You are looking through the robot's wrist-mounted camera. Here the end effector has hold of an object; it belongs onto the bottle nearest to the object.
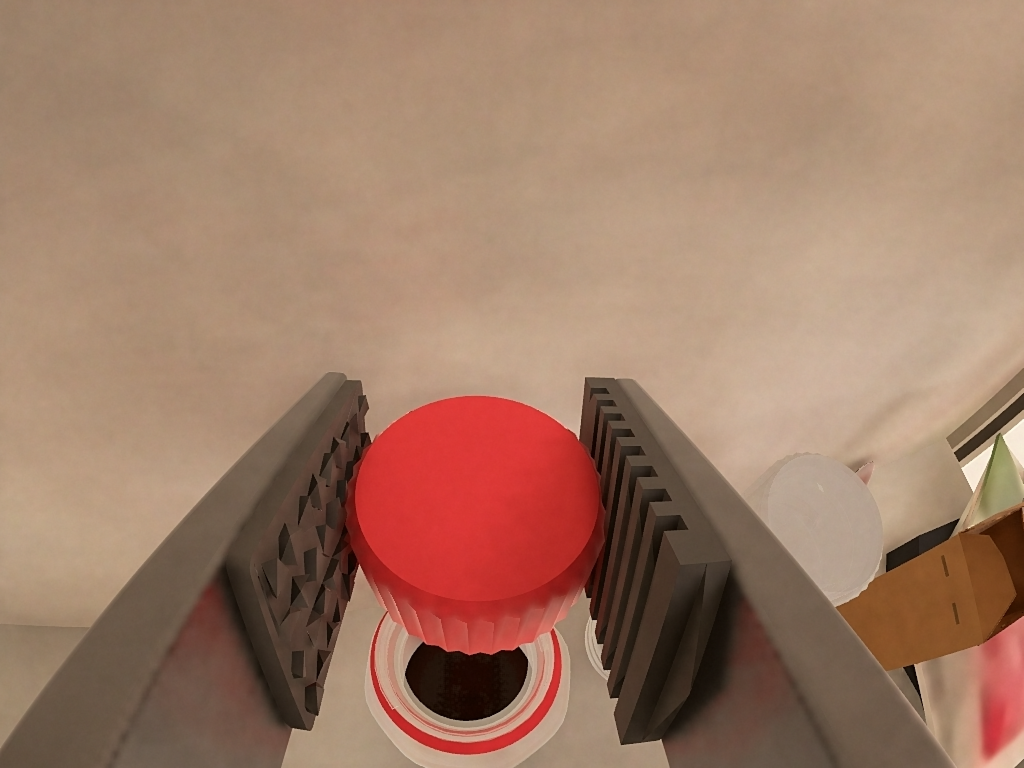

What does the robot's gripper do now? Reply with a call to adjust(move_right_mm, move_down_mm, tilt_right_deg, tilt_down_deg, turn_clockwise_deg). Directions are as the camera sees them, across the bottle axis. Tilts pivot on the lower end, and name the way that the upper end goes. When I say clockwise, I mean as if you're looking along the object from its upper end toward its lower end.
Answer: adjust(-1.3, 13.9, 1, 9, 0)
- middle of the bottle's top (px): [464, 655]
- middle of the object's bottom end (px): [477, 550]
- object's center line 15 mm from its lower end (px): [477, 491]
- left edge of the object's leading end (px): [366, 544]
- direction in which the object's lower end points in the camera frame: [-0.06, 0.70, 0.71]

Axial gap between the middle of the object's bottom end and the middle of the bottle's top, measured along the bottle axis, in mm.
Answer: Hard to tell from nearly end-on: roughly 2 to 13 mm. A look from the side would settle it.
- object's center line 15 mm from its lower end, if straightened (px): [478, 511]
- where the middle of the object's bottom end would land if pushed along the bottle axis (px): [476, 563]
